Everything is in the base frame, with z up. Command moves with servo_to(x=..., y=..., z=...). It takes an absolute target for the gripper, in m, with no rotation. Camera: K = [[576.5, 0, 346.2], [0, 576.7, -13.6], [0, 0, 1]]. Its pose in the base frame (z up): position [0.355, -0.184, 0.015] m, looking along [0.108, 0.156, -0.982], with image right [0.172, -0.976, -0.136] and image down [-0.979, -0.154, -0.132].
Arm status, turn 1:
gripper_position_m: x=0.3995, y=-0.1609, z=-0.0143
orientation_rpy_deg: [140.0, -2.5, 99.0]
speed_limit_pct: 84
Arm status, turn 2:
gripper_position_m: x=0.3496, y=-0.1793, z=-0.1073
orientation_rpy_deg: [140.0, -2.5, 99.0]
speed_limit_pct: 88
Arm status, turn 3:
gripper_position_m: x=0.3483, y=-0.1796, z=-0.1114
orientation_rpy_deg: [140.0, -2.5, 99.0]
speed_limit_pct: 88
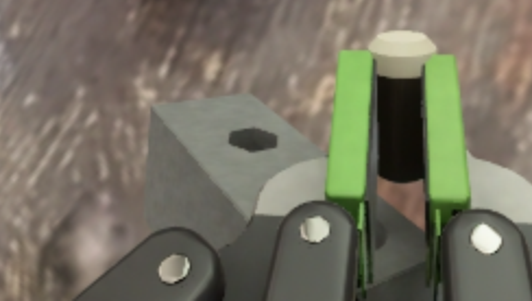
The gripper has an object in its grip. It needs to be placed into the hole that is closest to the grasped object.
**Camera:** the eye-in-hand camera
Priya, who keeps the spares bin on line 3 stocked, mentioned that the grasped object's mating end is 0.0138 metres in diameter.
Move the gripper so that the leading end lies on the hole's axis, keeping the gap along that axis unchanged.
servo_to(x=0.3469, y=-0.1712, z=-0.1066)
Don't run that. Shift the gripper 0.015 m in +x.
servo_to(x=0.3633, y=-0.1796, z=-0.1114)
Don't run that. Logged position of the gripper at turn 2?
x=0.3496, y=-0.1793, z=-0.1073
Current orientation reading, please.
[140.0, -2.5, 99.0]
